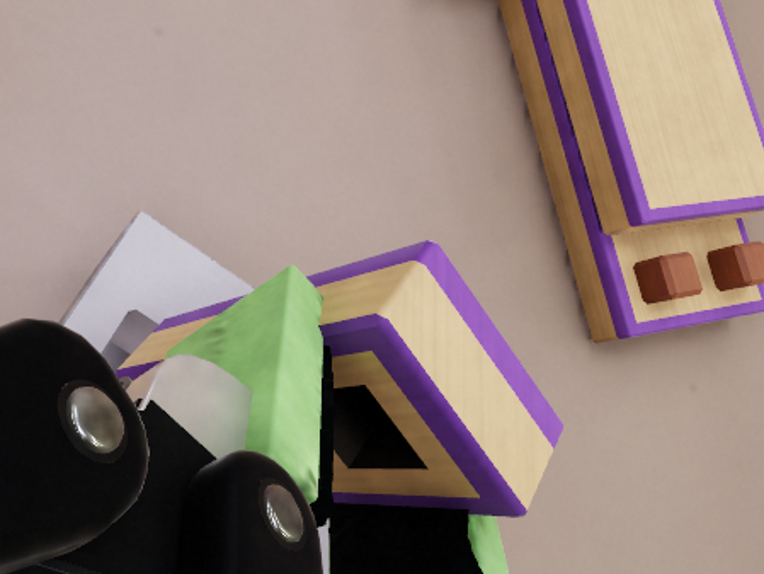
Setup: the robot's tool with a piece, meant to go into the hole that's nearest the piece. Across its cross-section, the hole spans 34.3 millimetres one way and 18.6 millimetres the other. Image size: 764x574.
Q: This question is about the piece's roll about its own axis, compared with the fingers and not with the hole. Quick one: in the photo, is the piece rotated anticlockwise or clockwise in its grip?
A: It's rotated clockwise in its grip.

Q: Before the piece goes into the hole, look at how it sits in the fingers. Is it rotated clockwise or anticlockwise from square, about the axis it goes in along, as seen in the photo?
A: It's rotated clockwise from square.

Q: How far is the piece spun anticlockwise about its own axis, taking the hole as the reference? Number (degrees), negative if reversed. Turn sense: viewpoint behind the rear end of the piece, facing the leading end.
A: -13

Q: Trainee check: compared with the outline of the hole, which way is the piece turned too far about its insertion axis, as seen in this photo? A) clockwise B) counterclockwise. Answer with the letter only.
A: A

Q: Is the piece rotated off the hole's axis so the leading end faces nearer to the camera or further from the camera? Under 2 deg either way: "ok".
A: Nearer

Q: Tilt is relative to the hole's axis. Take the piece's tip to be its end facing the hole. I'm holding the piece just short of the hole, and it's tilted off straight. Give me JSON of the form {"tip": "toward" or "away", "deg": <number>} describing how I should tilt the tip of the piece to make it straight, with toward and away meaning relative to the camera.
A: {"tip": "away", "deg": 16}

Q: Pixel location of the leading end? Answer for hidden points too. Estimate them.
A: (191, 408)

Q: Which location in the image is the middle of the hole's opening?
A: (179, 394)

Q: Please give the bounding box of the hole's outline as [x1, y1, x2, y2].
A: [79, 306, 272, 483]

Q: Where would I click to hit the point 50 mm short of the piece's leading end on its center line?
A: (396, 386)

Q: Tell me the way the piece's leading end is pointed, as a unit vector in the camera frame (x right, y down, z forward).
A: [-0.56, 0.22, 0.80]

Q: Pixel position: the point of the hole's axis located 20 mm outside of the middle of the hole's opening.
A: (210, 386)

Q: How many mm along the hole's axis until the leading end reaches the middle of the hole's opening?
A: 7.5 mm

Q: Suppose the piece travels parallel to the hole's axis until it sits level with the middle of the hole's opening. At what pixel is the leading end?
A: (180, 410)

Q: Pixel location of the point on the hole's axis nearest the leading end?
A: (190, 391)

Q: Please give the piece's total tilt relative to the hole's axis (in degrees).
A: 16 deg
